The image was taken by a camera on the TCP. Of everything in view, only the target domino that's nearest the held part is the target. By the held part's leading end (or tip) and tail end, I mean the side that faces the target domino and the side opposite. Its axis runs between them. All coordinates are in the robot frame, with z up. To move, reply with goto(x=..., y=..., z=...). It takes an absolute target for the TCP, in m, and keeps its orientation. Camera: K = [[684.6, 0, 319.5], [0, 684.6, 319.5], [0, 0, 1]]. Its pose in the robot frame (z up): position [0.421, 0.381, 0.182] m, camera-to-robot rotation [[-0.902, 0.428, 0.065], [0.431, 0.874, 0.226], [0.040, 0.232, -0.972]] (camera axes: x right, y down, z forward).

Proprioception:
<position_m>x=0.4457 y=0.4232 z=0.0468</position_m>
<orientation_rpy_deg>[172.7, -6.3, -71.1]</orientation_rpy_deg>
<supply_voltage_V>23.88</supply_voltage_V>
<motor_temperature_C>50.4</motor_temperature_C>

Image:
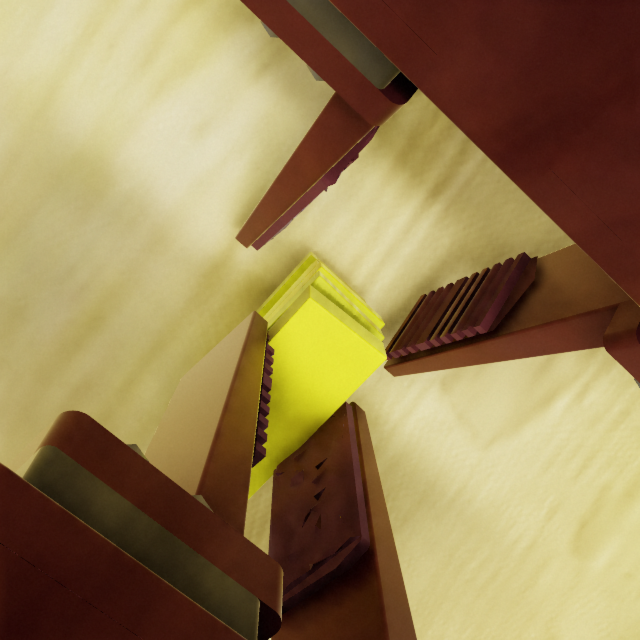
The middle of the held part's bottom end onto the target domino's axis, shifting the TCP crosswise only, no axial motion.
goto(x=0.4449, y=0.4234, z=0.0468)
